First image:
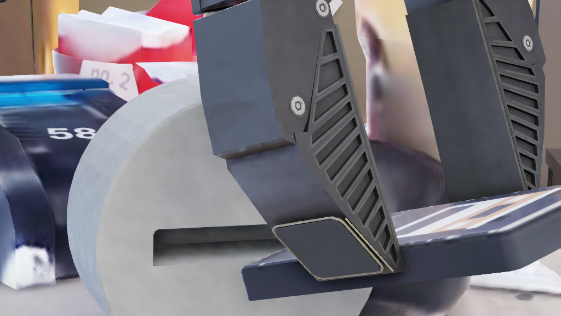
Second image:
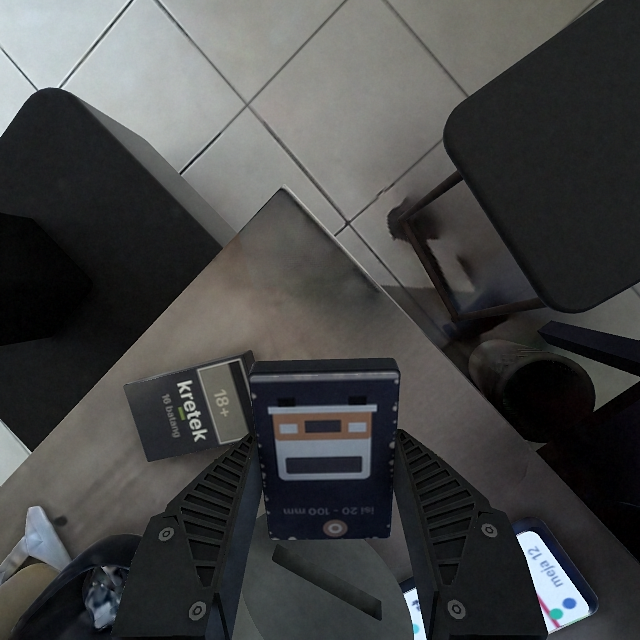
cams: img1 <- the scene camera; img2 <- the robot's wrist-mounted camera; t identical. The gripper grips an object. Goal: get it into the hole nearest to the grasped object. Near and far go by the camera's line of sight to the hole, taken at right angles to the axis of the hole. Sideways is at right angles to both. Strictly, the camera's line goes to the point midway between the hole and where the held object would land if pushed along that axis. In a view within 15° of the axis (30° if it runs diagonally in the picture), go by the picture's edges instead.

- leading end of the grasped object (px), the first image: x=308, y=256
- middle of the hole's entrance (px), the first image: x=246, y=243
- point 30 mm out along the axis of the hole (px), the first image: x=279, y=265
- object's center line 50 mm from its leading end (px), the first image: x=436, y=238
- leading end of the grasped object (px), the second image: x=329, y=531
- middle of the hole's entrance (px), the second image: x=327, y=581
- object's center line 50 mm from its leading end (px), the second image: x=326, y=453
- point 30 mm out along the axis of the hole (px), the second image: x=353, y=534
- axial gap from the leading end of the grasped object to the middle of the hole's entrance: 26 mm
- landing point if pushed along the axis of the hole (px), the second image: x=307, y=572
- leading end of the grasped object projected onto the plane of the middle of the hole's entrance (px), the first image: x=278, y=238

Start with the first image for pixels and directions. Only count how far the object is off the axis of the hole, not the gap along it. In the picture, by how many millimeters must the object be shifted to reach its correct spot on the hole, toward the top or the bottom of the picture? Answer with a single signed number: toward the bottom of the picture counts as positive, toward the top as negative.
+1 mm

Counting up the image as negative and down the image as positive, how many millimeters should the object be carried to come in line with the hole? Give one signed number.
+1 mm

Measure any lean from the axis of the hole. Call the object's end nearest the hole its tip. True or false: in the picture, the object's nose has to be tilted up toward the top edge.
True

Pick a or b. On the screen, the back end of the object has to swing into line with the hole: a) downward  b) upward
a

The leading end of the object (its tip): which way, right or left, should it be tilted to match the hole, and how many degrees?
Right, 24.5°

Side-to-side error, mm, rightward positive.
11 mm

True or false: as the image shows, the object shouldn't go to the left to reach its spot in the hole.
False

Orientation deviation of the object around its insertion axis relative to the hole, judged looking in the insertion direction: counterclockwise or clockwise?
counterclockwise
